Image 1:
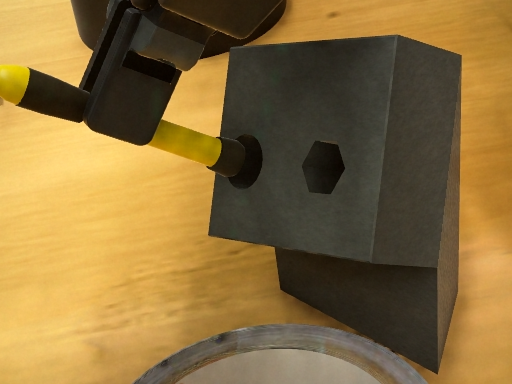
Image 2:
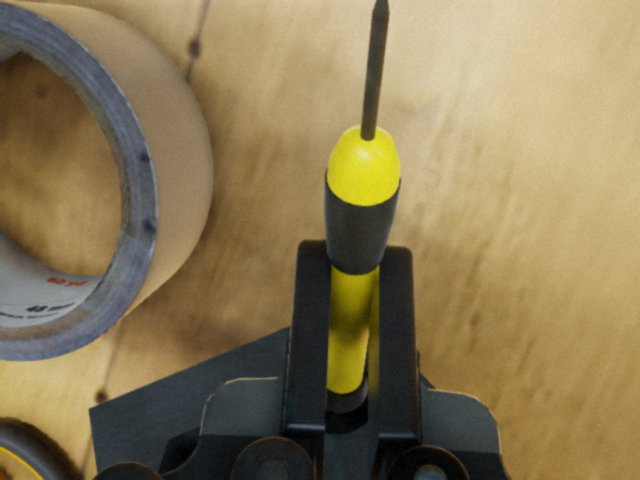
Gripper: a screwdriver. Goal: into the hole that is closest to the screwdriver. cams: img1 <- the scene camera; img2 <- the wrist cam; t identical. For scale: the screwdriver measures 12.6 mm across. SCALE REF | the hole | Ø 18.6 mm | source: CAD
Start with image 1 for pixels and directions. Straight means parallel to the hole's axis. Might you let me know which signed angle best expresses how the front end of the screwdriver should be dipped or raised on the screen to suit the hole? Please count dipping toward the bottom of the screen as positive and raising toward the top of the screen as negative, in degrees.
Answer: -9°
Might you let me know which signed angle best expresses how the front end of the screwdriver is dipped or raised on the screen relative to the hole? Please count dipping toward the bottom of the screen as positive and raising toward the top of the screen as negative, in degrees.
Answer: +9°
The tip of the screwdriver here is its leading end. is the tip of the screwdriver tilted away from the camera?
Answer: no
